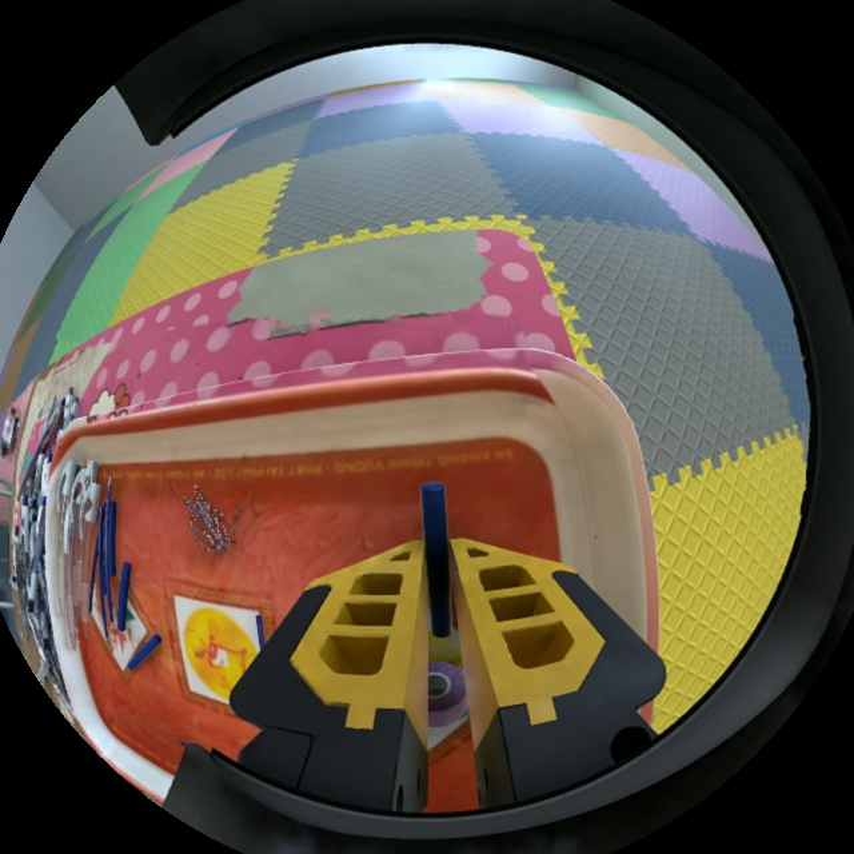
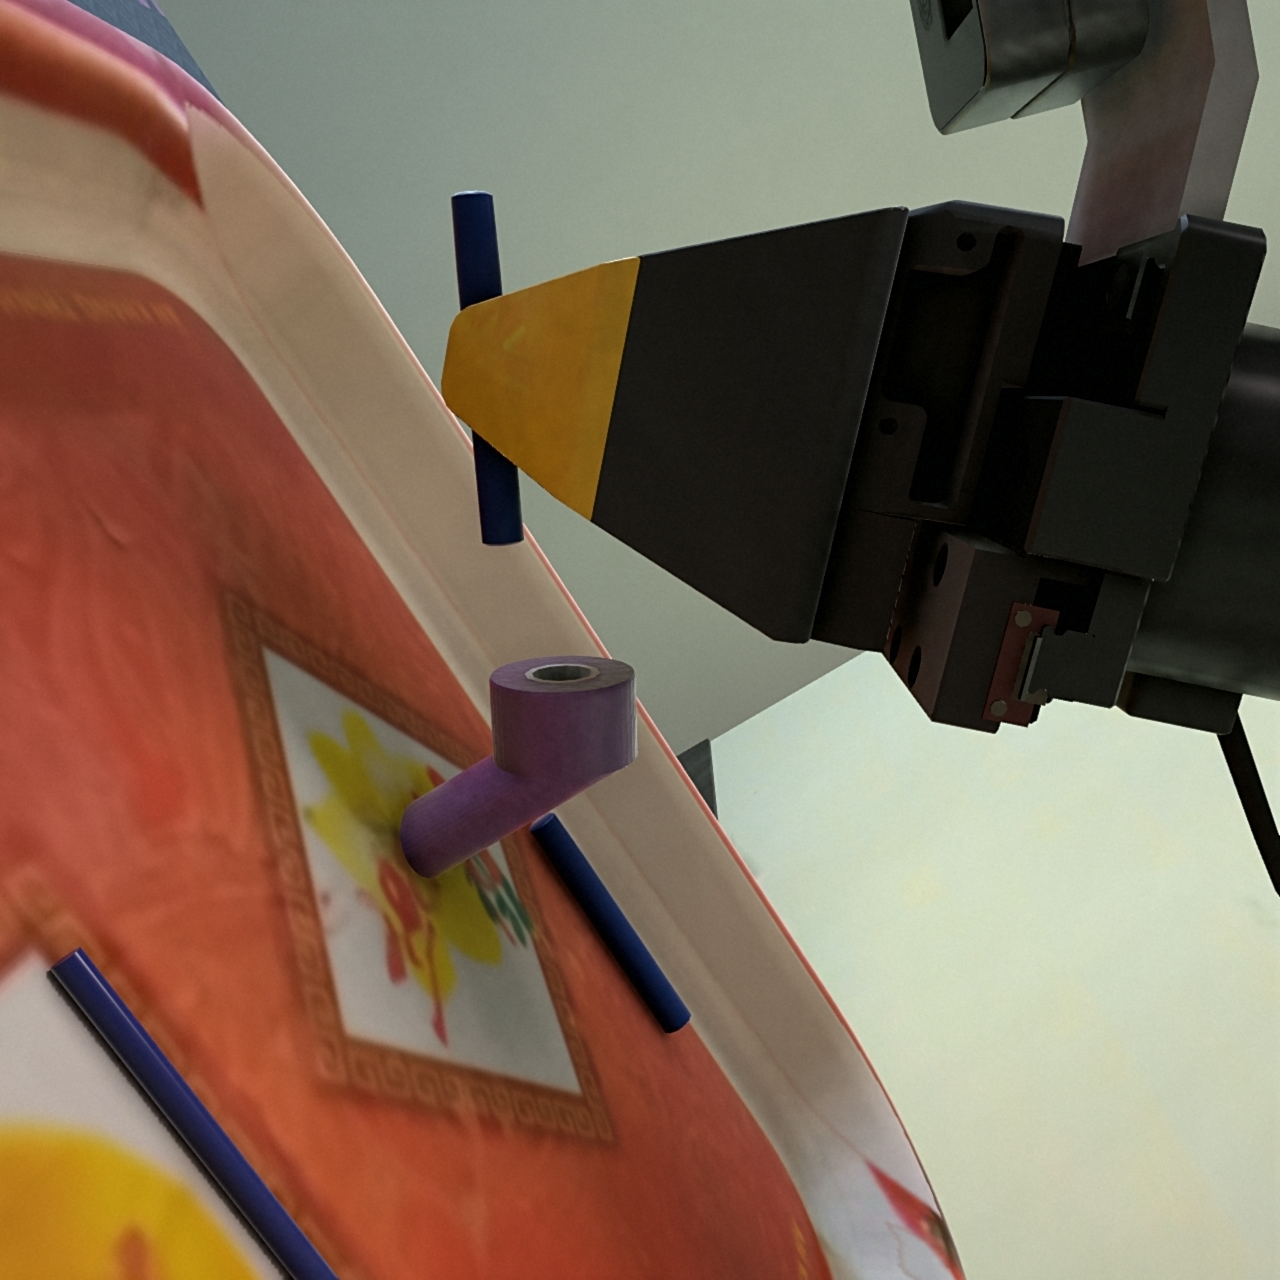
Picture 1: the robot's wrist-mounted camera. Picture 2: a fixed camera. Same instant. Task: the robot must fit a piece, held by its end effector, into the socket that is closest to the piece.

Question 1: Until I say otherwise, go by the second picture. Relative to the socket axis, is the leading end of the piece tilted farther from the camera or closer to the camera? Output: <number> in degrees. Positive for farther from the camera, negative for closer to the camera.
-2
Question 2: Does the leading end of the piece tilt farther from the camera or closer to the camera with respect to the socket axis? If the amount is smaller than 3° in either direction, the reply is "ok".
ok
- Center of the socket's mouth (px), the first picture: (433, 685)
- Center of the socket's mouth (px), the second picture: (562, 673)
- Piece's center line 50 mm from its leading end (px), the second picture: (474, 227)
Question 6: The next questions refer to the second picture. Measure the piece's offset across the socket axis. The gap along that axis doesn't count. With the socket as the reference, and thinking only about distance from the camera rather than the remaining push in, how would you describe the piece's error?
Further from the camera than the target
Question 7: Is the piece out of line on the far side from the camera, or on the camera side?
On the far side from the camera, 5.9 mm.
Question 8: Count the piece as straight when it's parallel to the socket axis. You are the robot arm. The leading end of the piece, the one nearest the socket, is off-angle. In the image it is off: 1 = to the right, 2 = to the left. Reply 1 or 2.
1
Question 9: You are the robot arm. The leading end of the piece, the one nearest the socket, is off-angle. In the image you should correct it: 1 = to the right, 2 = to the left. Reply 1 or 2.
2
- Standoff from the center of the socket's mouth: 20.9 mm
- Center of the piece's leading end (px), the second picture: (503, 544)
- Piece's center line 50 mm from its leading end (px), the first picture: (433, 502)
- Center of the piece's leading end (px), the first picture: (441, 631)
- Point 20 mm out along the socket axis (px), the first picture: (428, 655)
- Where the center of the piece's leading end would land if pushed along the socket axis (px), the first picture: (445, 664)
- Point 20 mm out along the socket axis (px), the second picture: (558, 552)
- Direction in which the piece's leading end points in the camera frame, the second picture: [0.07, 0.98, 0.20]
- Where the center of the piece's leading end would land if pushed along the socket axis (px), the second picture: (509, 666)
